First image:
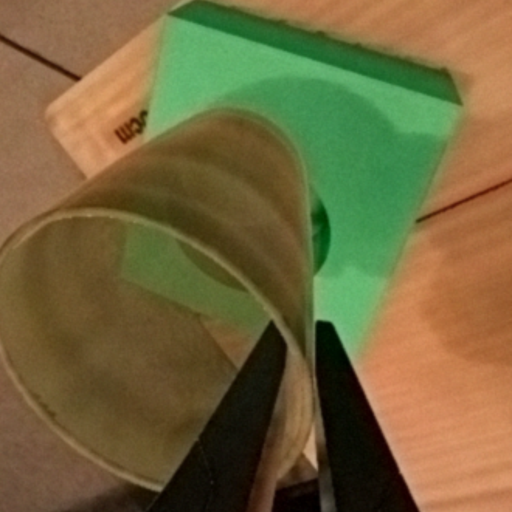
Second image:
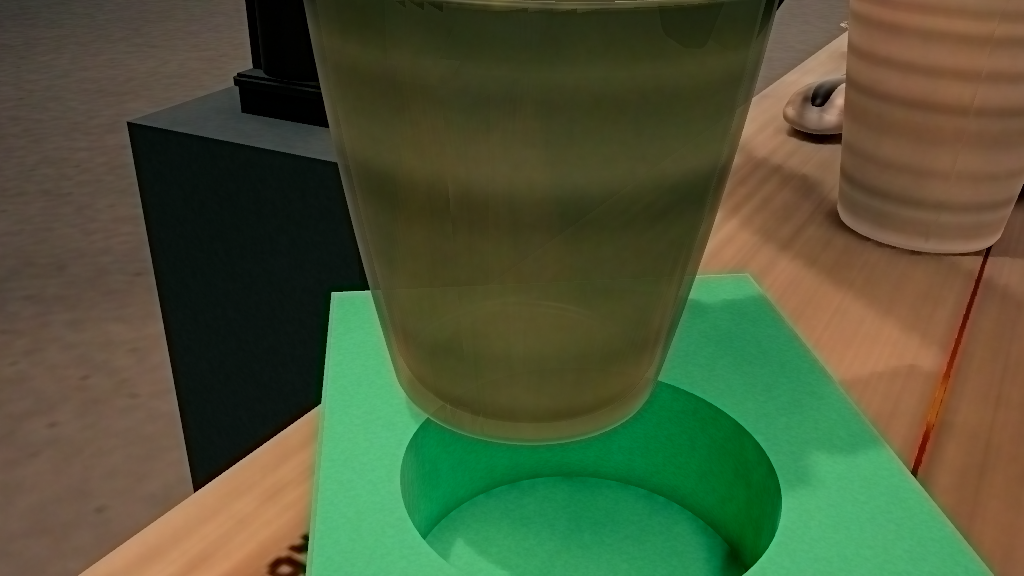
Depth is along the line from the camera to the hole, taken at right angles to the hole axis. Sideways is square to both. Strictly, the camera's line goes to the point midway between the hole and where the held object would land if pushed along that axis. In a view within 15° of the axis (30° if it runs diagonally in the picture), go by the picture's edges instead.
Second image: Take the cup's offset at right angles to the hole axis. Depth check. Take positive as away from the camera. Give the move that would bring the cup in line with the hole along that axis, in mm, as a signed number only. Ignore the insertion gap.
-25
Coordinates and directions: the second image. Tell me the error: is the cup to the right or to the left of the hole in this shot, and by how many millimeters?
To the left, 13 millimeters
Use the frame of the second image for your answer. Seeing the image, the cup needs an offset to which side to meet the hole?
The right
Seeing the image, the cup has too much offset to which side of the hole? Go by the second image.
The left
